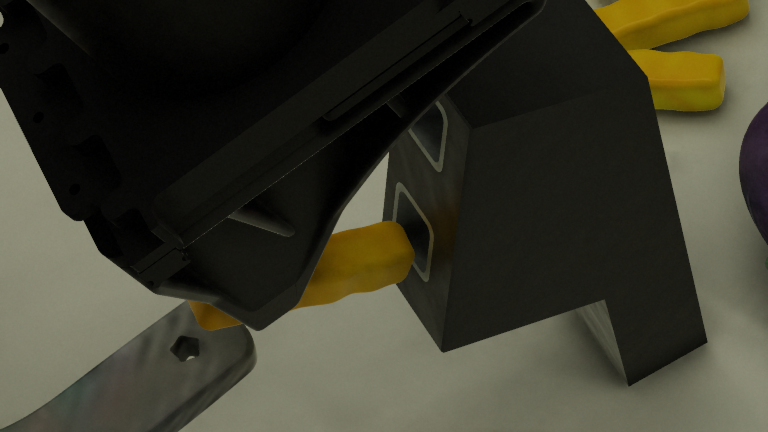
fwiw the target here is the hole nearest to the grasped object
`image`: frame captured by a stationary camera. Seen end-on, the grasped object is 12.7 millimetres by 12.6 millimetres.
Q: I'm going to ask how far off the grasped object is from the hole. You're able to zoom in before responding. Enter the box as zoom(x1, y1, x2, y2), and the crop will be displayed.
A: zoom(300, 160, 520, 380)
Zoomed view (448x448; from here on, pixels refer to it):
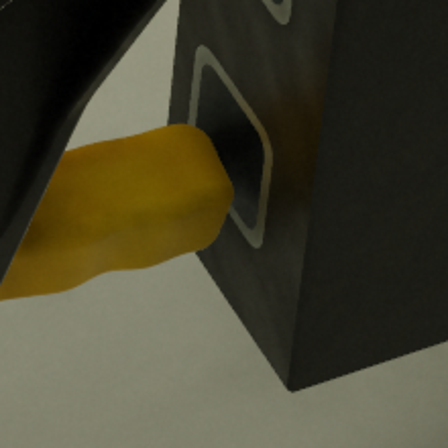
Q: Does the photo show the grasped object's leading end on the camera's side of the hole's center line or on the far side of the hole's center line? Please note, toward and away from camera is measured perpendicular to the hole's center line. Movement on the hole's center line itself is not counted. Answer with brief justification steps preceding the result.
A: Leading end at (214, 182), hole at (229, 146)
Gap along the axis ≈ 2.1 mm
Pushed straight in, it lands at (230, 177)
Its miss has a component of 8.3 px away from the camera
Scale that way ≈ 3.24 px/mm
Offset = 8.3 / 3.24 = 2.6 mm
=> Far side
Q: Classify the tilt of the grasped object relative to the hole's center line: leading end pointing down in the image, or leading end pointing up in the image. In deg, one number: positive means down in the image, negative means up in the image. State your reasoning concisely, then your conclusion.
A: Leading end at (214, 182)
20 mm back along its center line: (57, 221)
If it were straight, that would be at (56, 232)
The difference has a component of 10.1 px up in the image
At about 8.89 px/mm, that's 10.1 / 8.89 = 1.1 mm
Its back end leans asin(1.1 / 20) = 3° that way, so its leading end points down in the image
=> +3
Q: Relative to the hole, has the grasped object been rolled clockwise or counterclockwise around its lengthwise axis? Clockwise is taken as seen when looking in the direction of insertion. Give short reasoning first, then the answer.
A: Across its leading end, its midline runs from (195, 146) to (233, 219)
Matched to the hole, that would run from (193, 152) to (234, 213)
So it's rolled about 11° clockwise
=> Clockwise
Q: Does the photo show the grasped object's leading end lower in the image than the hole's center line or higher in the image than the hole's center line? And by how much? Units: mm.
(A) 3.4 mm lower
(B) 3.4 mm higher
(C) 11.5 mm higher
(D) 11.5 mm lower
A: A
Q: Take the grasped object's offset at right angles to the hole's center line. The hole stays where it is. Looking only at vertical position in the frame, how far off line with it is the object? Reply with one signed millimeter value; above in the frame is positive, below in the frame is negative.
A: -3.4 mm
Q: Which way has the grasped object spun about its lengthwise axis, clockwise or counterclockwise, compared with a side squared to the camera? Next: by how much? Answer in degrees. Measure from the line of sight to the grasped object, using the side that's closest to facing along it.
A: 30° counterclockwise
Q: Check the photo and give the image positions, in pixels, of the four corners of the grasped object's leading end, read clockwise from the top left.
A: (206, 117), (244, 190), (221, 247), (184, 174)
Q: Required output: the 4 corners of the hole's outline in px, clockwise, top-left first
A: (203, 53), (266, 143), (254, 239), (193, 148)
